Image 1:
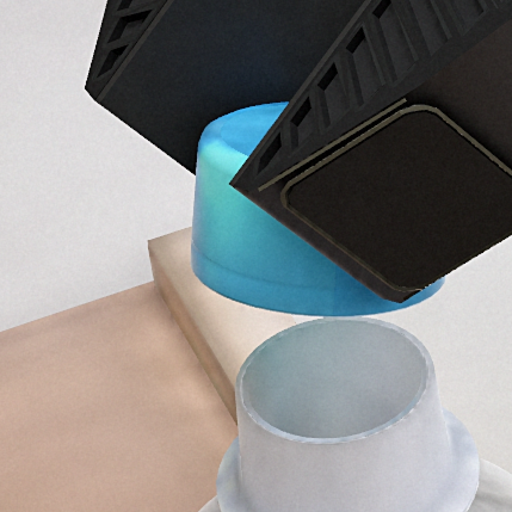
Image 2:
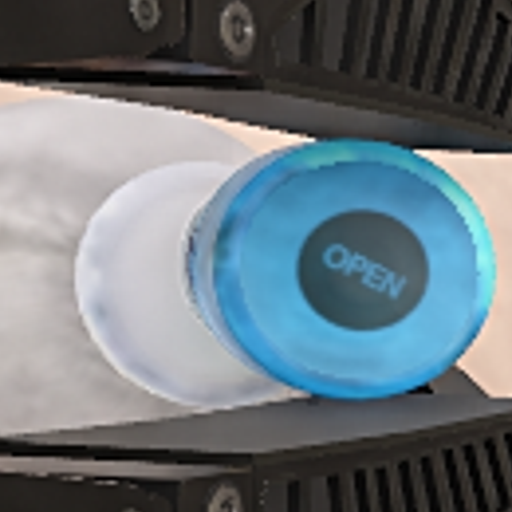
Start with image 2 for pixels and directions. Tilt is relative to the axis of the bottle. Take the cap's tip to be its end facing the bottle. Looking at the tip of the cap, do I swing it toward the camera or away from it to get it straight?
Toward

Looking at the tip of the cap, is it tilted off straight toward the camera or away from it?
Away

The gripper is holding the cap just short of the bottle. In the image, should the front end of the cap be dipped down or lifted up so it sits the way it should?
down

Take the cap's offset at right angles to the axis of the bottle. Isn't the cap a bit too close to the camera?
Yes

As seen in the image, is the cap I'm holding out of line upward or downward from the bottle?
downward

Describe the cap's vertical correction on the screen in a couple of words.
Move it up

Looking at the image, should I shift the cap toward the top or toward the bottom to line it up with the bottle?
Shift it toward the top of the image.
